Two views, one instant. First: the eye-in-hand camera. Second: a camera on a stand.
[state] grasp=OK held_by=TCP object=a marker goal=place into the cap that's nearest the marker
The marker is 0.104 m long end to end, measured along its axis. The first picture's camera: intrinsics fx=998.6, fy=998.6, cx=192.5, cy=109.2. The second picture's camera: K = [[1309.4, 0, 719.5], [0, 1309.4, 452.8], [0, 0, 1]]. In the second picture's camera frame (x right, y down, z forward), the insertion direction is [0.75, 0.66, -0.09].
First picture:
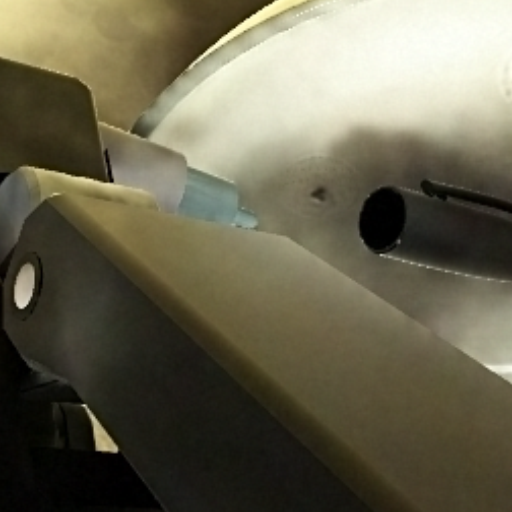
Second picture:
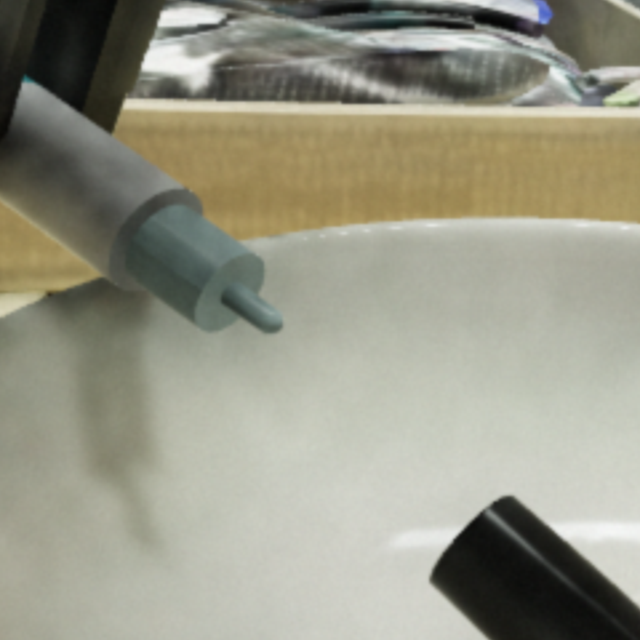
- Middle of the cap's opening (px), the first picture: [381, 219]
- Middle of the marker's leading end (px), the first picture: [256, 222]
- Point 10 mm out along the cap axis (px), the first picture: [339, 208]
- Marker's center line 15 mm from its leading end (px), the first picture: [175, 193]
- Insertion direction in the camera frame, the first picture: [0.82, 0.24, 0.51]
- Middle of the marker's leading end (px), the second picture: [280, 328]
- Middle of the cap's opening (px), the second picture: [470, 537]
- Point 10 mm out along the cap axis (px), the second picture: [399, 473]
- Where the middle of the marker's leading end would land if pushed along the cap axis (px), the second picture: [481, 511]
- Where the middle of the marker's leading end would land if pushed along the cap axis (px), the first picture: [384, 251]
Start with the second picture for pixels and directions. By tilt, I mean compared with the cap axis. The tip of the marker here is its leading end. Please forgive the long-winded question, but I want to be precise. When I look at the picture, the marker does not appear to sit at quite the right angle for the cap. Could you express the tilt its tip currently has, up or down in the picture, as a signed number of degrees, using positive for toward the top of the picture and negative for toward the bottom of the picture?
+6°
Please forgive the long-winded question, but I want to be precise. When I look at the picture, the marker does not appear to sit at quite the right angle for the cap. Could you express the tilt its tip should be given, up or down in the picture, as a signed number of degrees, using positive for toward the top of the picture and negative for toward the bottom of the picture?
-6°
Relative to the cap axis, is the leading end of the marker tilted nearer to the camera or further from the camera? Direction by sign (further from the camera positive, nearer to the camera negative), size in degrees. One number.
-5
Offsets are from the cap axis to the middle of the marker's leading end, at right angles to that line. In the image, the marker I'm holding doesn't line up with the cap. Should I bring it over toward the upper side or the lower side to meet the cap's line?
lower
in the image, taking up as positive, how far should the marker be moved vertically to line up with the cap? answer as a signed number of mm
-2.7 mm
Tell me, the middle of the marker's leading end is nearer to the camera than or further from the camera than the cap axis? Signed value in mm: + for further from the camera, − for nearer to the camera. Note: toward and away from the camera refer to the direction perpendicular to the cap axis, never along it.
-5.3
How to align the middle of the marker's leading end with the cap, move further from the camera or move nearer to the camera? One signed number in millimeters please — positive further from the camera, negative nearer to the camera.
+5.3
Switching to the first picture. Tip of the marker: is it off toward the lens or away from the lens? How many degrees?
Toward the lens, 6°
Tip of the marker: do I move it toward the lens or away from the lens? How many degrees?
Away from the lens, 6°
